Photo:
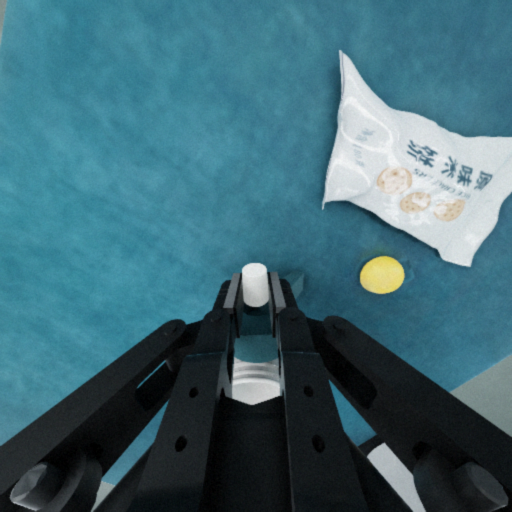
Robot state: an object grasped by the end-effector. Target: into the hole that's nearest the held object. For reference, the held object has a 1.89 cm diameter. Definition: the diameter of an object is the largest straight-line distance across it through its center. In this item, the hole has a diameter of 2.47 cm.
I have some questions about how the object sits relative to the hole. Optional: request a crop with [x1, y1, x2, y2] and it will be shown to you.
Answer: [180, 250, 310, 380]
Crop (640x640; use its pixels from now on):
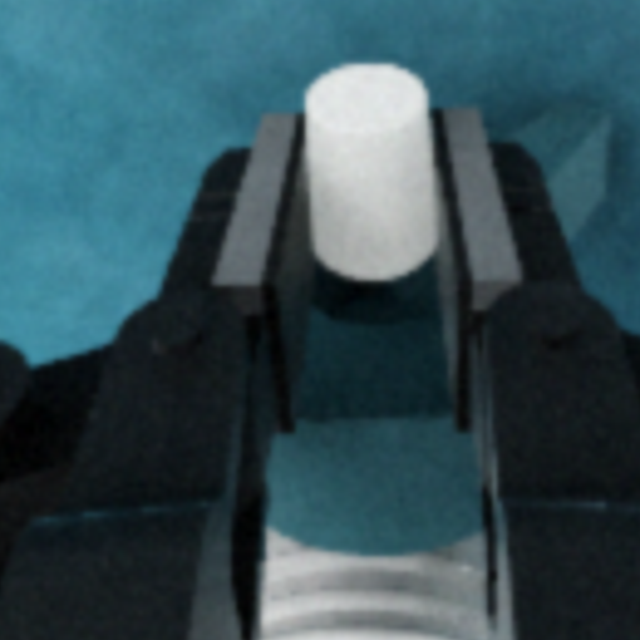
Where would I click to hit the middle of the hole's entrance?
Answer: [377, 275]
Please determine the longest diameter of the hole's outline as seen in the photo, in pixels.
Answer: 149
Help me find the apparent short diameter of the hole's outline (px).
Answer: 90
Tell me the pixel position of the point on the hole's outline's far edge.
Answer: [375, 234]
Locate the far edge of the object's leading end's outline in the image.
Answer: [372, 187]
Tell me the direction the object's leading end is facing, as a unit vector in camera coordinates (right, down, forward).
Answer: [0.05, 0.86, 0.51]
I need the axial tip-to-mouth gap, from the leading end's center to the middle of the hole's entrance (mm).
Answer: 15.1
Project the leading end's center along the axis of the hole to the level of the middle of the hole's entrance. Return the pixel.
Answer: [380, 317]
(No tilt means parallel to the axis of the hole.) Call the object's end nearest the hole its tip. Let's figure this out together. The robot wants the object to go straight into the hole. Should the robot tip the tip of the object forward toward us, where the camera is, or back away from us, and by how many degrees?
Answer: Forward toward us, 13 degrees.
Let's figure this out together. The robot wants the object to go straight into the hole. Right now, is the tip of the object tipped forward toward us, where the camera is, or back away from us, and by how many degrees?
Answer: Back away from us, 13 degrees.
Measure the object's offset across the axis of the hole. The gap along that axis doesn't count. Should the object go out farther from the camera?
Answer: Yes
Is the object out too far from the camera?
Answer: No
